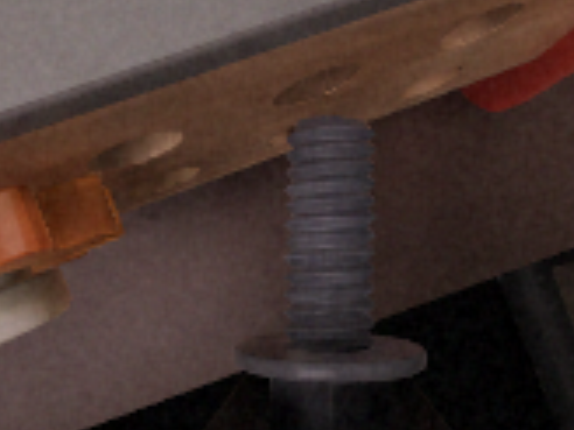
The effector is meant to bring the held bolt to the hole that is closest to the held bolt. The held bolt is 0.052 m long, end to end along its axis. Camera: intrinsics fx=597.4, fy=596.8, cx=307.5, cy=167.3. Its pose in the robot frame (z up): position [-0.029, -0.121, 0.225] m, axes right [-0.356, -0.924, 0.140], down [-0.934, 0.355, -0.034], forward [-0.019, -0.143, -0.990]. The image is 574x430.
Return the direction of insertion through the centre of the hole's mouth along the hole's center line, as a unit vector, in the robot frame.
[0.99, 0.00, -0.16]
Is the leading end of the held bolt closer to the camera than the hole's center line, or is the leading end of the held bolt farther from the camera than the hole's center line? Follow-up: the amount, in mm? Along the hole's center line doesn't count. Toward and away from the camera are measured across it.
Can't tell exactly from this view: somewhere between 8 mm closer and 3 mm farther. I'd look again from closer, or from another side.
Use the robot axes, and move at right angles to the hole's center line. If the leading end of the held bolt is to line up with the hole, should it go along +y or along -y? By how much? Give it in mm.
0 mm
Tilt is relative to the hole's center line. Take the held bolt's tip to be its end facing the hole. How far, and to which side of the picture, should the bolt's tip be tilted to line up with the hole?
23° to the left
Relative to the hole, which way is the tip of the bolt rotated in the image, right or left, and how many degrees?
Right, 23 degrees
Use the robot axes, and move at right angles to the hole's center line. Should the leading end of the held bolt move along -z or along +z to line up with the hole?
-z
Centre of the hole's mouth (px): (316, 86)
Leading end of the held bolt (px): (333, 123)
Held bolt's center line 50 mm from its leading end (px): (330, 414)
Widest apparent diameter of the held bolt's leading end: 80 px
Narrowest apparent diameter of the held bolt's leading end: 16 px
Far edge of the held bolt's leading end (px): (336, 131)
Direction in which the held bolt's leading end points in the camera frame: [0.02, -0.99, 0.13]
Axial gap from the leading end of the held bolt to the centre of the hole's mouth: 9 mm
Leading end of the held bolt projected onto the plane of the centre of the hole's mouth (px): (316, 81)
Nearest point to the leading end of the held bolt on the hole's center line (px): (333, 127)
